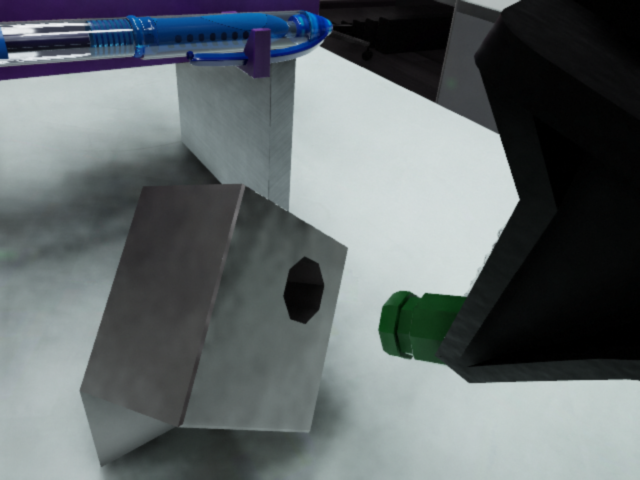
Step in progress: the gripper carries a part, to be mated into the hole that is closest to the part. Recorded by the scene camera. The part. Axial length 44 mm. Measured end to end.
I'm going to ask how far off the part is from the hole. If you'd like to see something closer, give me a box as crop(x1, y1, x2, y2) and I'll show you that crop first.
crop(230, 200, 470, 440)
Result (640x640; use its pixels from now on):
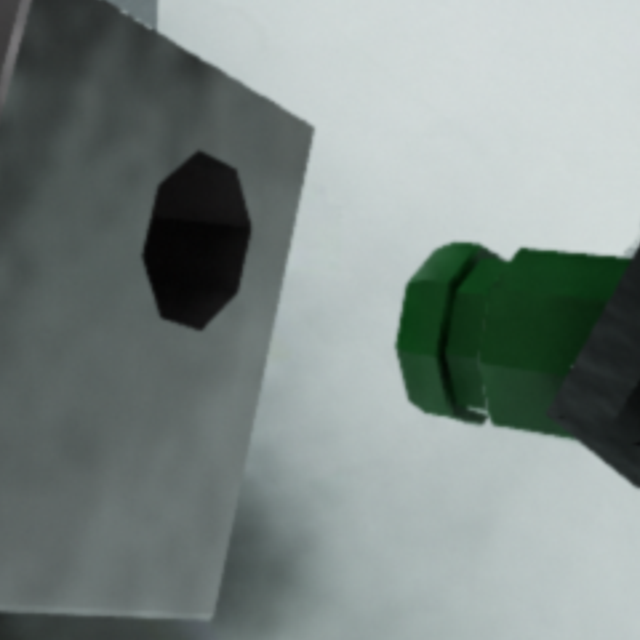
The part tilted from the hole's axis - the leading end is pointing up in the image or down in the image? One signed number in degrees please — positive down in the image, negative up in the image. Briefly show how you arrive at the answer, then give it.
Leading end at (433, 329)
10 mm back along its center line: (526, 342)
If it were straight, that would be at (526, 343)
The difference has a component of 1.3 px up in the image
At about 10.47 px/mm, that's 1.3 / 10.47 = 0.1 mm
Its tail end leans asin(0.1 / 10) = 1° that way, so its leading end points down in the image
Final answer: 1
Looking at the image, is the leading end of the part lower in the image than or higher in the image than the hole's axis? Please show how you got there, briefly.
Leading end at (433, 329), hole at (199, 241)
Gap along the axis ≈ 25.0 mm
Pushed straight in, it lands at (231, 299)
Its miss has a component of 54.0 px down in the image
Scale that way ≈ 9.25 px/mm
Offset = 54.0 / 9.25 = 5.8 mm
Final answer: lower
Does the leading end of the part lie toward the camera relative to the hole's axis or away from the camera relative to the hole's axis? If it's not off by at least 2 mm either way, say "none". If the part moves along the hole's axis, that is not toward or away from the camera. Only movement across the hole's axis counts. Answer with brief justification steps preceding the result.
Leading end at (433, 329), hole at (199, 241)
Gap along the axis ≈ 25.0 mm
Pushed straight in, it lands at (231, 299)
Its miss has a component of 39.3 px away from the camera
Scale that way ≈ 5.33 px/mm
Offset = 39.3 / 5.33 = 7.4 mm
Final answer: away
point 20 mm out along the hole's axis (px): (361, 260)
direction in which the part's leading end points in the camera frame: [-0.81, -0.03, 0.58]
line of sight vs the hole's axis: 54°
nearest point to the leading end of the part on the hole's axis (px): (406, 266)
